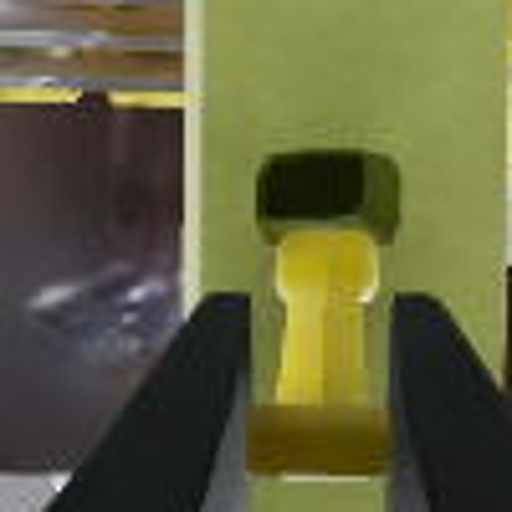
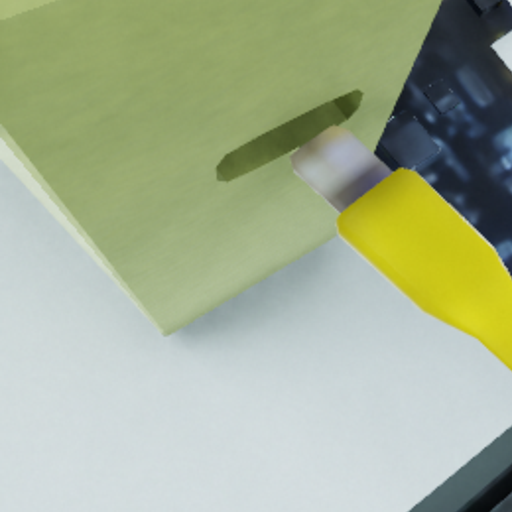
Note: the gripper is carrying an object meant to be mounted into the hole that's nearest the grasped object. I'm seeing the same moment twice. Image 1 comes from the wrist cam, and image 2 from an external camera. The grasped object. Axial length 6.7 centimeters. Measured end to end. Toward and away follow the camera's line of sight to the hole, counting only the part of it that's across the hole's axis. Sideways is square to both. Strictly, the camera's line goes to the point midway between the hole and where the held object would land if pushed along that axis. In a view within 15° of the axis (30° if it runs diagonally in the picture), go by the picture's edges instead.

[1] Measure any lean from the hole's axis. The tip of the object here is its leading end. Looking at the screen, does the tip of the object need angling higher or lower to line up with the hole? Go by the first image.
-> Lower
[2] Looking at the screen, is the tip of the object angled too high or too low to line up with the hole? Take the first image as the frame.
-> Too high
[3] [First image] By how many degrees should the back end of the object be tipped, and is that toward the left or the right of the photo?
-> 7.3°, toward the right.
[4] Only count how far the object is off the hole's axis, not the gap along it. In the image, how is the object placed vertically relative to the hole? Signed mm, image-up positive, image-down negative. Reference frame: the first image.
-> -3.4 mm
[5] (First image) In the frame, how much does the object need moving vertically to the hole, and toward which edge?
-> 3.4 mm, toward the top edge
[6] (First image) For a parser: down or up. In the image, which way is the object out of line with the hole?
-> down
